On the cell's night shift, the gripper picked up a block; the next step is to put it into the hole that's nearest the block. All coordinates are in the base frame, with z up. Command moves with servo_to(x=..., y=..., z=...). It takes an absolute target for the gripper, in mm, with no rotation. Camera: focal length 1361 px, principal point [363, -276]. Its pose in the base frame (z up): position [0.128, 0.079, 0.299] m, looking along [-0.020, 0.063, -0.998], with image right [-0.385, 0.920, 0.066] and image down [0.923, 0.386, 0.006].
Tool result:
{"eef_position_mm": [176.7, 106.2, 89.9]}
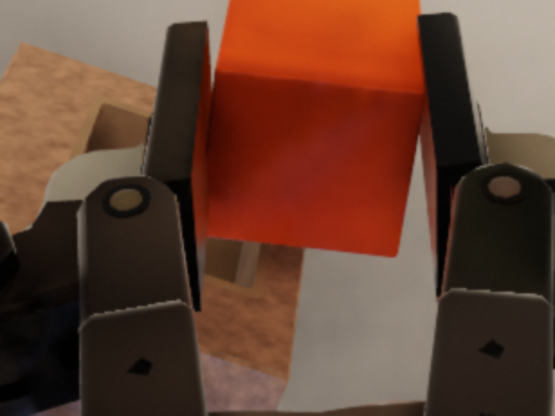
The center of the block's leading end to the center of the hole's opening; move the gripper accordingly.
servo_to(x=188.8, y=88.5, z=78.6)

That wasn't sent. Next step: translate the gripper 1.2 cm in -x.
servo_to(x=164.7, y=106.2, z=89.9)
